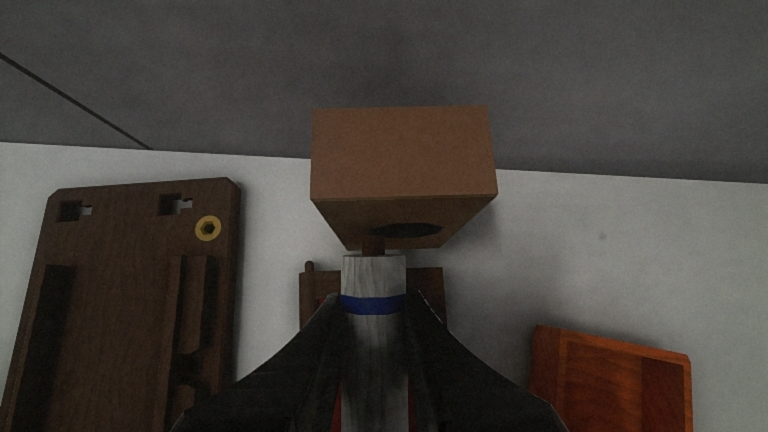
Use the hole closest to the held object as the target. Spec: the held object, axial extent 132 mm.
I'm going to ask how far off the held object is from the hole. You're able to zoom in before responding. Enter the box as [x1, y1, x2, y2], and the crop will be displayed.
[180, 92, 520, 432]
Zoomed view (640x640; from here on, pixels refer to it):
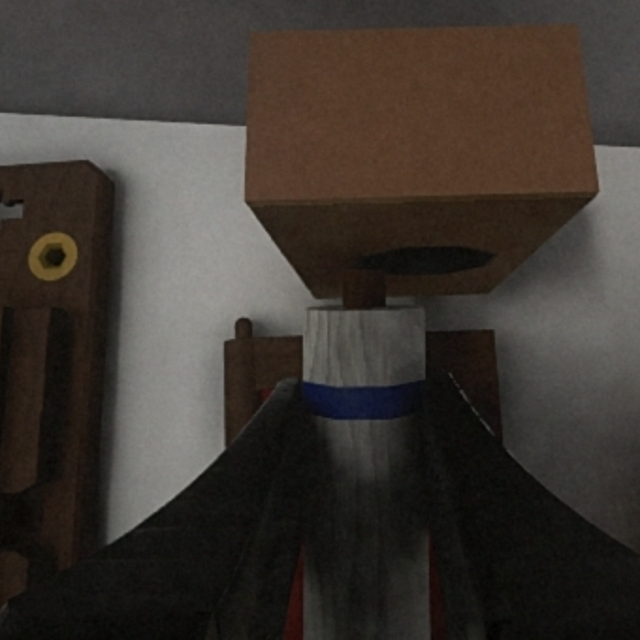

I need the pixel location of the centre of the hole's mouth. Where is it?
(426, 262)

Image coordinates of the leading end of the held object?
(363, 268)

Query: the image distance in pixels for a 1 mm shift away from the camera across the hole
1.0

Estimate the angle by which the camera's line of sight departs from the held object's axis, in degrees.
89°

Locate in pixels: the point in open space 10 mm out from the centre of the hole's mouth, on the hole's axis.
(428, 309)

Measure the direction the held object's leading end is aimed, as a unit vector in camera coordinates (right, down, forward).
[-0.01, -1.00, 0.08]

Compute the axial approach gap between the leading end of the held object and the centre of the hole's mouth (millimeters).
1 mm

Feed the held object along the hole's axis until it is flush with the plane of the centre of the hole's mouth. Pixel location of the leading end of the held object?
(363, 261)

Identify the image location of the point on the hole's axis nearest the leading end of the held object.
(426, 269)

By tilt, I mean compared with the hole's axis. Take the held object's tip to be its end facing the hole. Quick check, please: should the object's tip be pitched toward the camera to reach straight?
No

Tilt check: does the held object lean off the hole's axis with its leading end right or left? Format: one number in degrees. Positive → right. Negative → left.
+1

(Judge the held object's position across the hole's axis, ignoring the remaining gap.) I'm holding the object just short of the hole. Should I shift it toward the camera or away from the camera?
I should shift it away from the camera.

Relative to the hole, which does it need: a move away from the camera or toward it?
away
